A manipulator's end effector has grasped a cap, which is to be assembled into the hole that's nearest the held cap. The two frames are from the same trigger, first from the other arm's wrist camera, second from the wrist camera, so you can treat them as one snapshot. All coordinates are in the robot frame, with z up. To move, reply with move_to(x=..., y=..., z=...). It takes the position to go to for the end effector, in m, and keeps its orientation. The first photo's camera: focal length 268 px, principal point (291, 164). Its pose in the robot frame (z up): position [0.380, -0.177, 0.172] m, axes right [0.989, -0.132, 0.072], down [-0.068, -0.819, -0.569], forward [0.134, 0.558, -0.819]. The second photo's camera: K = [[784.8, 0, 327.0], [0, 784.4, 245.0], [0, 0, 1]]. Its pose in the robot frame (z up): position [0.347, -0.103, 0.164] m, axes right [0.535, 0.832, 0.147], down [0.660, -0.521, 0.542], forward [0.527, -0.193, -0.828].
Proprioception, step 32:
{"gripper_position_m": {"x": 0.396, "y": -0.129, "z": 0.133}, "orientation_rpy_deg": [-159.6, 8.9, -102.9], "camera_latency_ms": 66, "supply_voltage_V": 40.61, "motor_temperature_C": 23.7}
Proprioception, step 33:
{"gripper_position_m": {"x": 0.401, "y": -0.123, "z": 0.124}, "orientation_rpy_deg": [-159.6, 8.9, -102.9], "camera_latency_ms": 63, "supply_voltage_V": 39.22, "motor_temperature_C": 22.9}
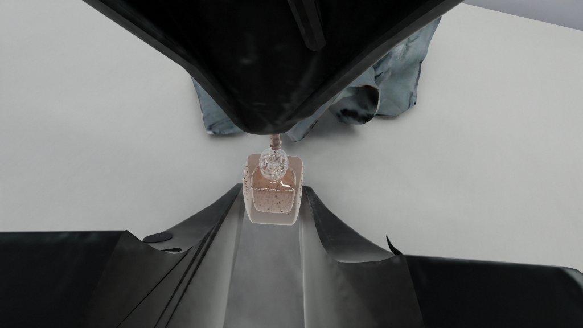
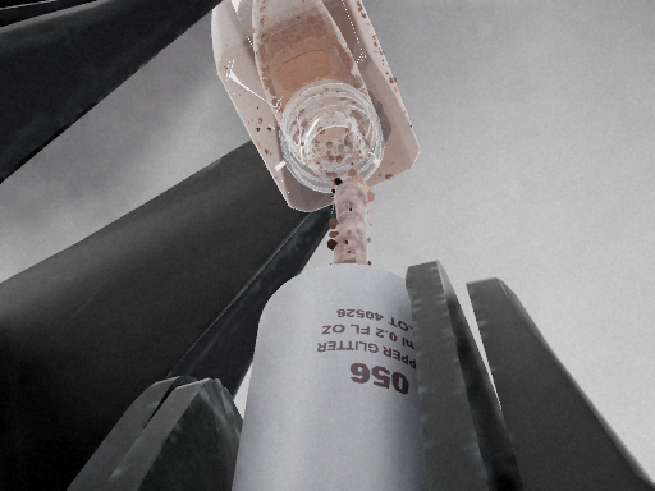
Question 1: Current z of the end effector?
0.124 m
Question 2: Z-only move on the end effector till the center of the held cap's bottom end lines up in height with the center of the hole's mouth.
move_to(x=0.401, y=-0.123, z=0.118)
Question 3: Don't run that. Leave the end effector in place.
move_to(x=0.401, y=-0.123, z=0.124)
